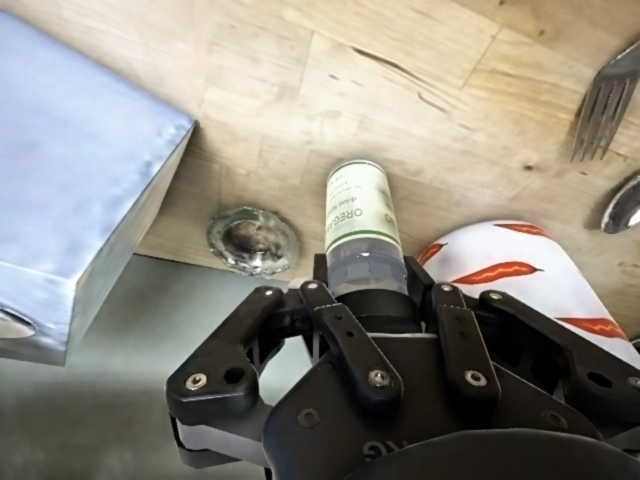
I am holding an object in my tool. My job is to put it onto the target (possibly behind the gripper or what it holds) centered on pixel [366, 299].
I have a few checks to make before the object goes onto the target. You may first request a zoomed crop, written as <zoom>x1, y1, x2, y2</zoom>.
<zoom>300, 240, 450, 390</zoom>
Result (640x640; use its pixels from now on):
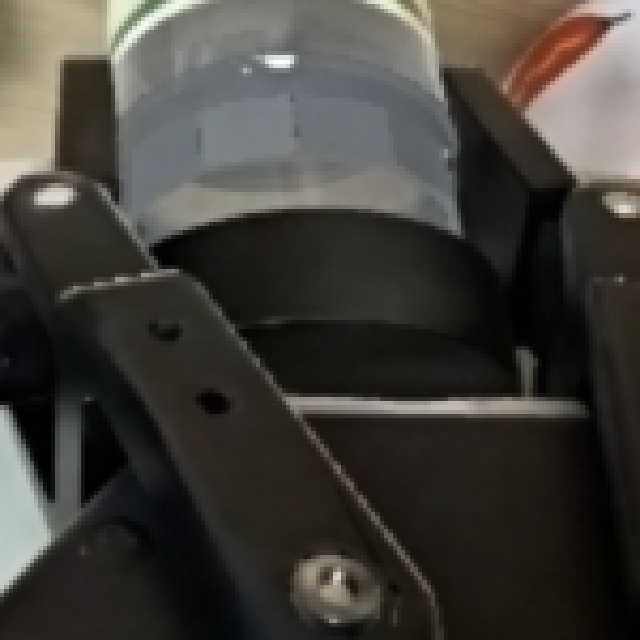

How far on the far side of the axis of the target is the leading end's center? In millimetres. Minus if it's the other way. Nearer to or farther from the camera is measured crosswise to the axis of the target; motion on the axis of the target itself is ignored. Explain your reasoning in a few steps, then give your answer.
Leading end at [294, 312], target at [285, 252]
Gap along the axis ≈ 6.7 mm
Pushed straight on, it lands at [289, 265]
Its miss has a component of 13.6 px away from the camera
Scale that way ≈ 3.94 px/mm
Offset = 13.6 / 3.94 = 3.5 mm
=> 3.5

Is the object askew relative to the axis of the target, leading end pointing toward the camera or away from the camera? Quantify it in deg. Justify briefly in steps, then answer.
If it were straight, the object would be seen about 63° from end-on
It's seen about 64° from end-on
Its back end leans 64 - 63 = 1° away from the camera, so its leading end points toward the camera
=> toward, 1 deg

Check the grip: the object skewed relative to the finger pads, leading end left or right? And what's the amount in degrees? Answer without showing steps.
0 deg
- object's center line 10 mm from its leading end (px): [304, 389]
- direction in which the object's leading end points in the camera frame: [0.00, -0.75, 0.66]
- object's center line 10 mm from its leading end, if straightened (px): [303, 389]
